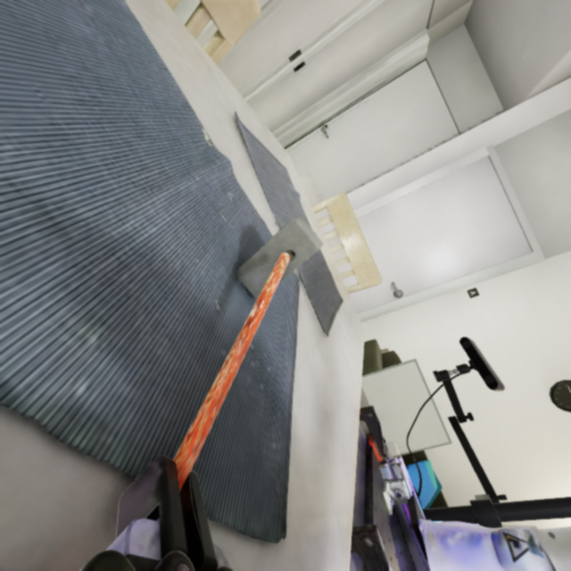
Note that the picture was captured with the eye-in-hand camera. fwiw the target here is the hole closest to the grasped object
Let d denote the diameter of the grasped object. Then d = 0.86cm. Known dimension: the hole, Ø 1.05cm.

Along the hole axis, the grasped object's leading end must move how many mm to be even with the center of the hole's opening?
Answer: Hard to tell at this size: probably 1 to 26 mm. A closer look would help.
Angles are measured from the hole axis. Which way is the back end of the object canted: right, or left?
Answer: It's canted left.
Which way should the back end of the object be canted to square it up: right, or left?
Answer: It should be canted right.
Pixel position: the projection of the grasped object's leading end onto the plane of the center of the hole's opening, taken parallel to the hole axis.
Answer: [291, 252]
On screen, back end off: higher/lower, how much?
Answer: Lower, 25°
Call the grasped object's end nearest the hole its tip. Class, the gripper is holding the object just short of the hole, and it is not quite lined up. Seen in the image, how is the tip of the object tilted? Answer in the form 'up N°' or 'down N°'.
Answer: up 25°
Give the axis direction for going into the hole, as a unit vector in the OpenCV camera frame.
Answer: [0.24, -0.28, 0.93]
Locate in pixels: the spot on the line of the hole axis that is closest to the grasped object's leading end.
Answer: [284, 260]
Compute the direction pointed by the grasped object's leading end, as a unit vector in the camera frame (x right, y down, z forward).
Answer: [0.28, -0.65, 0.70]
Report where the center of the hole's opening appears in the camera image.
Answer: [289, 255]
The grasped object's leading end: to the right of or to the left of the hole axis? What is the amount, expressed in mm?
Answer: Right, 1.3 mm
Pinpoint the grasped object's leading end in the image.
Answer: [285, 256]
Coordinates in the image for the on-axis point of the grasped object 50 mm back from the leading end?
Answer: [265, 297]
